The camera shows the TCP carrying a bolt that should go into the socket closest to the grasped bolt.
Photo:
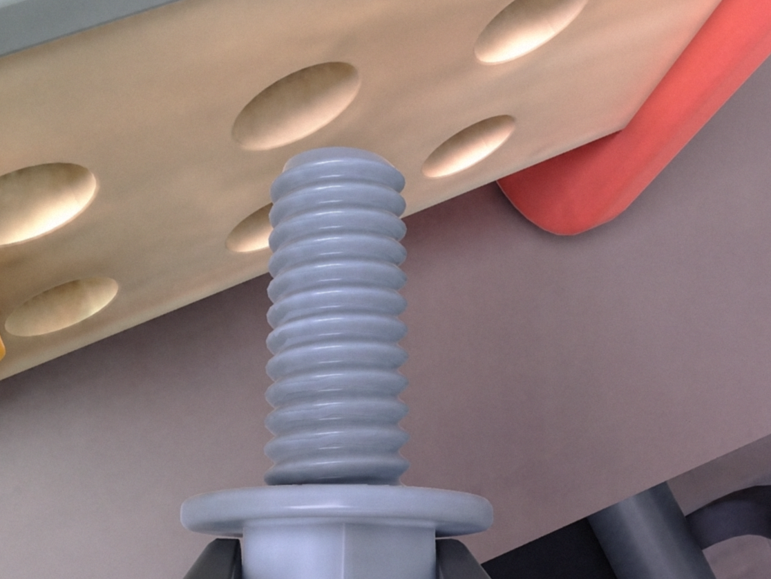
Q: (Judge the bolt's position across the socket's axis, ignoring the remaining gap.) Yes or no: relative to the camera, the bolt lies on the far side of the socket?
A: No
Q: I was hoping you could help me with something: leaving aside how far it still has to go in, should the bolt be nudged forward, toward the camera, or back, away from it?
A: back
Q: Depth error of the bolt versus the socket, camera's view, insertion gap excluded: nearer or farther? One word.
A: nearer
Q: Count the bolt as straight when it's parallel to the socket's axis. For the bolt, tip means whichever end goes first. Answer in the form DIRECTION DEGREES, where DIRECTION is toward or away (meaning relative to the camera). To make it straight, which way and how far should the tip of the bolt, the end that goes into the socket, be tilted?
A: toward 6
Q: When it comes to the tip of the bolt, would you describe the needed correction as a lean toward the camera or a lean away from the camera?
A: Toward
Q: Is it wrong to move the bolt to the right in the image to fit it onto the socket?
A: Yes
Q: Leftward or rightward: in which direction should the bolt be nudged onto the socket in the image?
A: Leftward
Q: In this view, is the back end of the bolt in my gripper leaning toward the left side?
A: Yes
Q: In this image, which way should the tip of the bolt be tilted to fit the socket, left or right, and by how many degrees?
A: Left, 26 degrees
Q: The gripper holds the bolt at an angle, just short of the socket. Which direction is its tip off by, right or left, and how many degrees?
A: Right, 26 degrees
